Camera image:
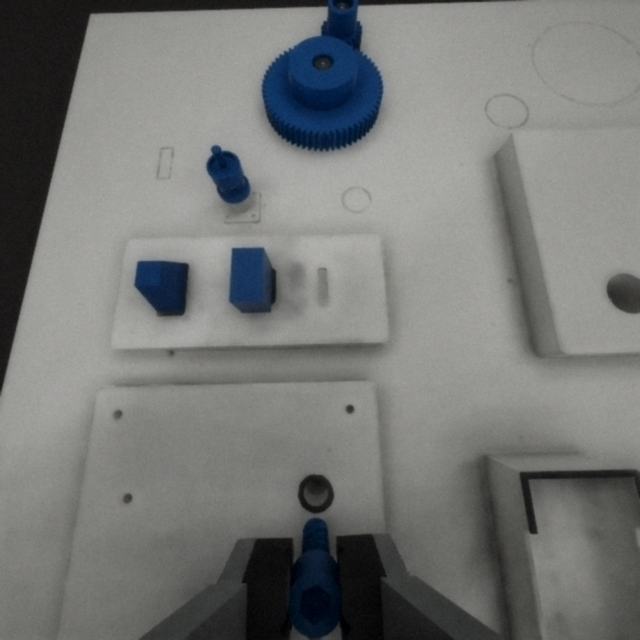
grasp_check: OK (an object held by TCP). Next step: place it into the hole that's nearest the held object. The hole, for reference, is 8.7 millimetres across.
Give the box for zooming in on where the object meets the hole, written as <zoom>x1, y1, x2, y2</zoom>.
<zoom>220, 440, 420, 640</zoom>
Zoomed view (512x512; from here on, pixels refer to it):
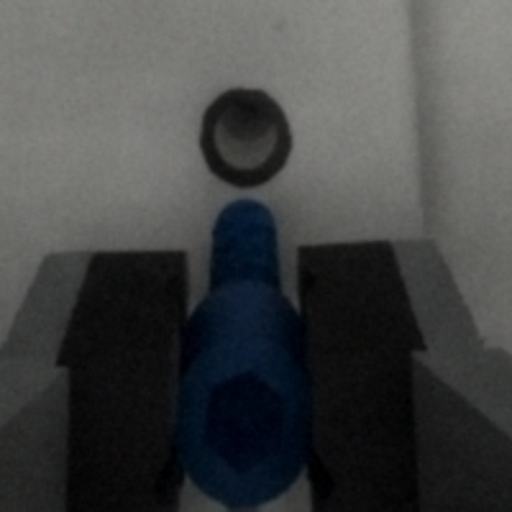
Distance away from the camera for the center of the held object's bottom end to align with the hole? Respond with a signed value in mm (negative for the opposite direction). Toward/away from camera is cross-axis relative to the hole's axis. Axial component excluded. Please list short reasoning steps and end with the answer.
Leading end at (244, 232), hole at (245, 137)
Gap along the axis ≈ 6.4 mm
Pushed straight in, it lands at (245, 205)
Its miss has a component of 68.2 px away from the camera
Scale that way ≈ 8.07 px/mm
Offset = 68.2 / 8.07 = 8.5 mm
Answer: -8.5
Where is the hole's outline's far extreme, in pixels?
(243, 172)
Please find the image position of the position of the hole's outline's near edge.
(247, 102)
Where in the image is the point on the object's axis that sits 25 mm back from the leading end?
(243, 390)
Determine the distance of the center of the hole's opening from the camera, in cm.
11.3 cm
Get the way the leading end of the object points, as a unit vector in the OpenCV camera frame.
[-0.01, 0.21, 0.98]
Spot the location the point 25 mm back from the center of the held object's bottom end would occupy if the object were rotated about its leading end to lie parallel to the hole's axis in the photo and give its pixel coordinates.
(237, 388)
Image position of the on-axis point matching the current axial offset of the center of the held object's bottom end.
(244, 158)
